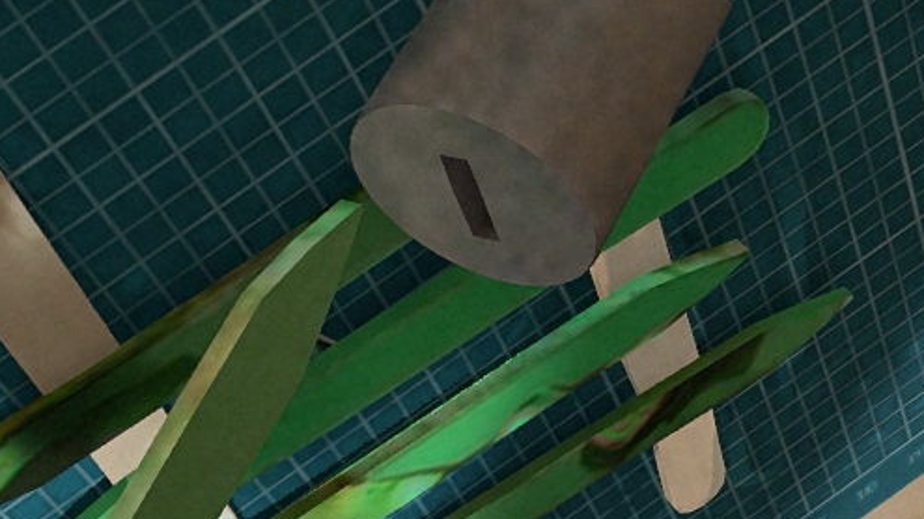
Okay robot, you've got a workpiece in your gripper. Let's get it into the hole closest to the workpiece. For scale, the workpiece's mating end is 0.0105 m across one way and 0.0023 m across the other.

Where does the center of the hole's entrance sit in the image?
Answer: (469, 198)
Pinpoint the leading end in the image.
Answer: (352, 204)
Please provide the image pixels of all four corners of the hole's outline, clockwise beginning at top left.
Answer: (437, 153), (468, 160), (500, 242), (471, 235)
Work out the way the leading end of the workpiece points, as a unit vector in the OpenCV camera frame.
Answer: [0.49, -0.73, 0.49]
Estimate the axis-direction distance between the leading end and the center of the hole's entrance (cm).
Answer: 0.75
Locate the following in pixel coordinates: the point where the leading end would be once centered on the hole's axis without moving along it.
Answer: (431, 264)
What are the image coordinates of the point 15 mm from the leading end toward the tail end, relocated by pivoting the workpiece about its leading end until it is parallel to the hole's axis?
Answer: (265, 342)
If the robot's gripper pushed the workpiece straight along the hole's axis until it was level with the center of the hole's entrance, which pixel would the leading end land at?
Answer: (393, 140)
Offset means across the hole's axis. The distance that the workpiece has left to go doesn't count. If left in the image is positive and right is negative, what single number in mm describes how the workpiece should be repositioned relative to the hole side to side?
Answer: -8.3 mm
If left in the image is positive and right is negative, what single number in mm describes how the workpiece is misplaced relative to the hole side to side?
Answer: +8.3 mm
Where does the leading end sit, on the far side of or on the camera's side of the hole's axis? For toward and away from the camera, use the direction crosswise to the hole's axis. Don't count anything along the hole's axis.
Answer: Camera's side
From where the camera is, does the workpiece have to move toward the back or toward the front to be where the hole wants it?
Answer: back
